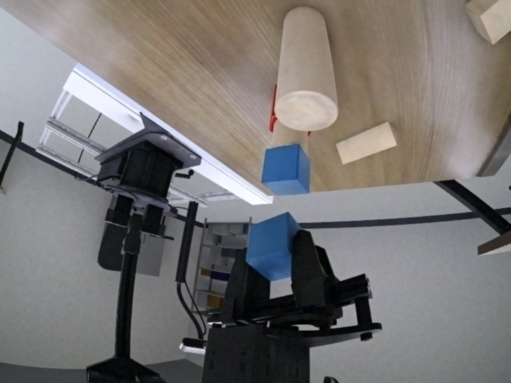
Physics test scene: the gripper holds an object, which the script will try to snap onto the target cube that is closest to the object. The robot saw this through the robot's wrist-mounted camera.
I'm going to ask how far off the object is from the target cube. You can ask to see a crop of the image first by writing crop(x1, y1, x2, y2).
crop(180, 140, 350, 310)
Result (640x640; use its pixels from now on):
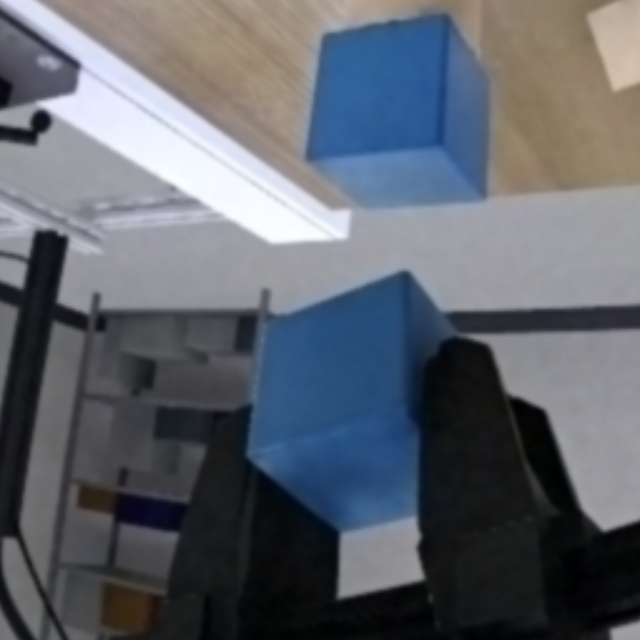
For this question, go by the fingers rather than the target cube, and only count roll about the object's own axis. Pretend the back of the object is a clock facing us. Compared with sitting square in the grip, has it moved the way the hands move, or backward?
It has moved the way the hands move, 2.7°.
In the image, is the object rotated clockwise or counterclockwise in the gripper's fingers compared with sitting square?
clockwise
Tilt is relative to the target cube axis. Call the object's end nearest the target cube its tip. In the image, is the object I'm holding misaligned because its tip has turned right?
No
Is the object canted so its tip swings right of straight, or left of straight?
Left
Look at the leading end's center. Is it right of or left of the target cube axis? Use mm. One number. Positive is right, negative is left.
-2
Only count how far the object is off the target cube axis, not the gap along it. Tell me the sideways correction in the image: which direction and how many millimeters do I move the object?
Right, 2 mm
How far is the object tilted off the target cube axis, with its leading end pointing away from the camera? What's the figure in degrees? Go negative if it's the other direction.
28.9
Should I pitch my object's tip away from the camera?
No.
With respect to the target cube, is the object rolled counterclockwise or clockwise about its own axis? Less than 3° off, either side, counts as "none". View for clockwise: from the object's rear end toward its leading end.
counterclockwise
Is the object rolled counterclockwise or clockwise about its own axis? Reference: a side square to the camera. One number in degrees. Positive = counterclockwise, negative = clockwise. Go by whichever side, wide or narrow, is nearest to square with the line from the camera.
29.5
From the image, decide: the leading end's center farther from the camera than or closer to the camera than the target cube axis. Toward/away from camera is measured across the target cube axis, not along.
closer
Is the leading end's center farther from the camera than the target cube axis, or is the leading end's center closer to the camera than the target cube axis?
closer
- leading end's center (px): [375, 344]
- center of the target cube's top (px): [399, 182]
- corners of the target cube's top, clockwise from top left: [301, 160], [441, 146], [488, 203], [364, 211]
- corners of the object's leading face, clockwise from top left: [260, 321], [409, 264], [484, 365], [346, 409]
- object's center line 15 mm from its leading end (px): [373, 412]
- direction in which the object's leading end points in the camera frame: [0.08, -0.65, 0.76]
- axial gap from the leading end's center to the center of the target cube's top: 33 mm
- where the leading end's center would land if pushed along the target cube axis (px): [390, 173]
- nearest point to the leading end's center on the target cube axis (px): [384, 349]
